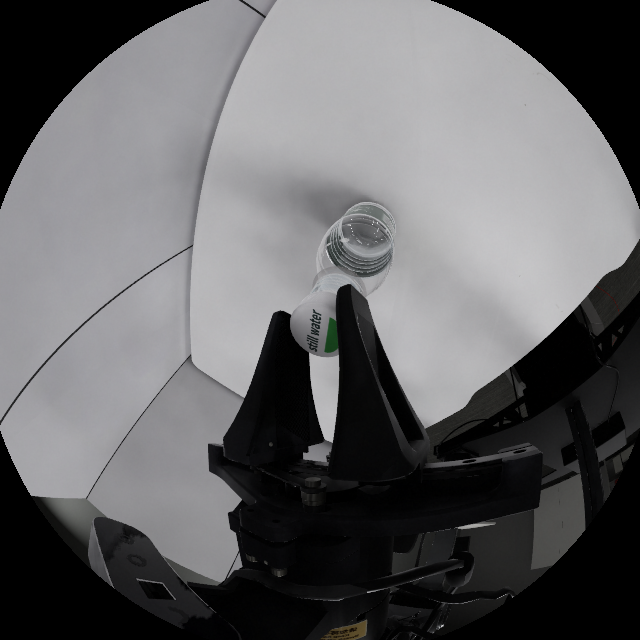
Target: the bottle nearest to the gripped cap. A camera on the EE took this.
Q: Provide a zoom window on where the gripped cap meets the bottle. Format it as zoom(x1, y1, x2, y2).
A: zoom(280, 250, 390, 360)
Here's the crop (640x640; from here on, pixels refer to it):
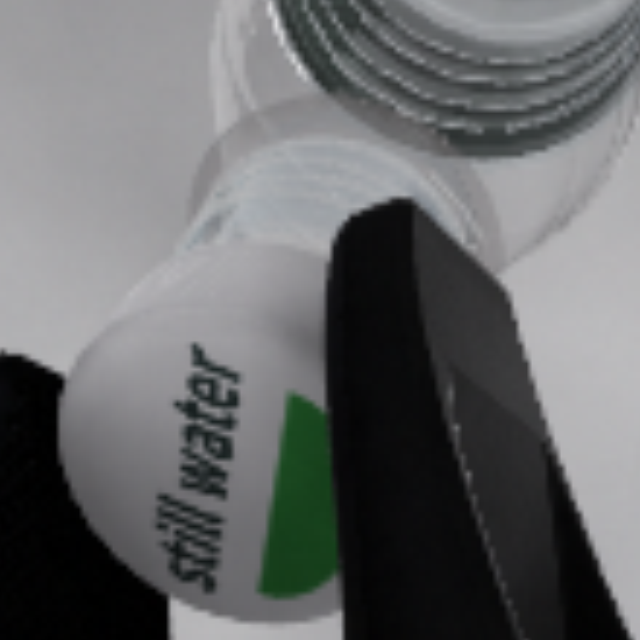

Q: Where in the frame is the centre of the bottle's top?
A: [296, 342]

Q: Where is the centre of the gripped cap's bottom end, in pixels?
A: [274, 404]

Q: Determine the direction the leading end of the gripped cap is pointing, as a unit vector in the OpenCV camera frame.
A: [0.35, -0.50, 0.79]

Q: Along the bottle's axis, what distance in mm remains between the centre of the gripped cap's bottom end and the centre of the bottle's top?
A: 6 mm

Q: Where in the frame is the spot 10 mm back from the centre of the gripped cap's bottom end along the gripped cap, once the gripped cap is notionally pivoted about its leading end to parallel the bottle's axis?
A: [240, 477]

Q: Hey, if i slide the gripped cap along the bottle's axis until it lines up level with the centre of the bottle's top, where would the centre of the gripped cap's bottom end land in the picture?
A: [293, 363]

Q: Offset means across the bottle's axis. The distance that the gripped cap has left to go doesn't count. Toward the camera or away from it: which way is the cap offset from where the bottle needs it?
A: Away

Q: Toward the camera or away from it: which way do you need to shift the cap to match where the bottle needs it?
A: Toward

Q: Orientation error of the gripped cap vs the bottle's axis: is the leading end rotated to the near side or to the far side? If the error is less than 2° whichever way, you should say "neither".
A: Far side

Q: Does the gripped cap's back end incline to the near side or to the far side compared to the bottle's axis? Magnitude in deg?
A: Near side, 3.9°

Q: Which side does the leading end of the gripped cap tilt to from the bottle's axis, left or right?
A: Right

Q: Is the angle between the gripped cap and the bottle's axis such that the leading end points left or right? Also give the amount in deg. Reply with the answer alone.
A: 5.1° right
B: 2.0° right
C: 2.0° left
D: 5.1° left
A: A

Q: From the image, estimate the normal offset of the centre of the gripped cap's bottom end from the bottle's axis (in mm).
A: 2 mm
